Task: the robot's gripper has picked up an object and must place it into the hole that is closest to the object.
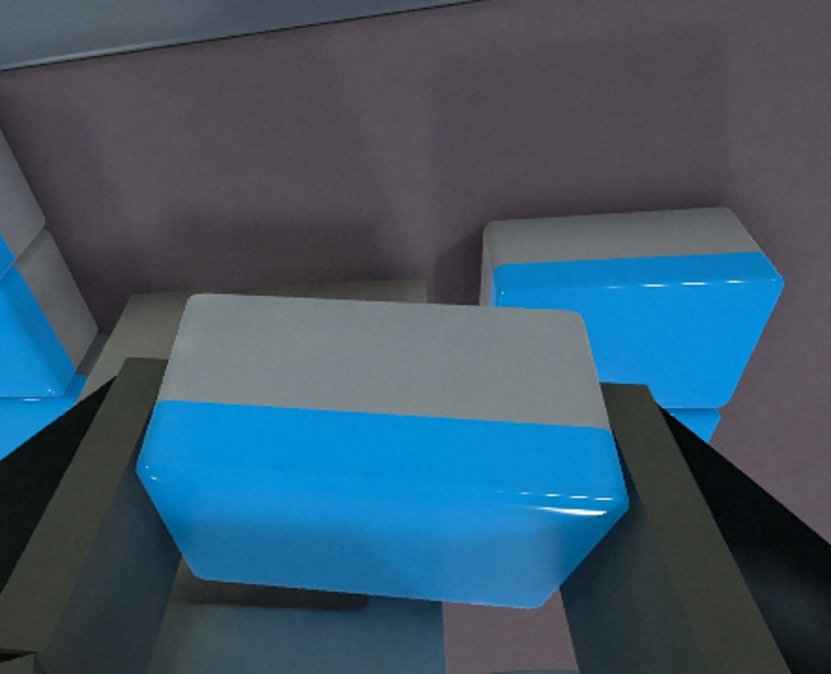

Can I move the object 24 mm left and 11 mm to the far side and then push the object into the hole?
No. Tilt the object's back end 4 degrees left and 10 degrees to the far side, pivoting on its leading end. Then make that move, and slide it straight in.
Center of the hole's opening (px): (222, 524)
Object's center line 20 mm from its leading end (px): (371, 449)
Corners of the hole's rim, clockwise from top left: (113, 458), (374, 458), (367, 613), (54, 597)
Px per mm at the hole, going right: 5.7
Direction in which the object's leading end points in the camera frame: [0.04, 0.64, 0.77]
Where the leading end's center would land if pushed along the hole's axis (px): (369, 534)
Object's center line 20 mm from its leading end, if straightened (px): (353, 432)
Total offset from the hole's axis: 26 mm
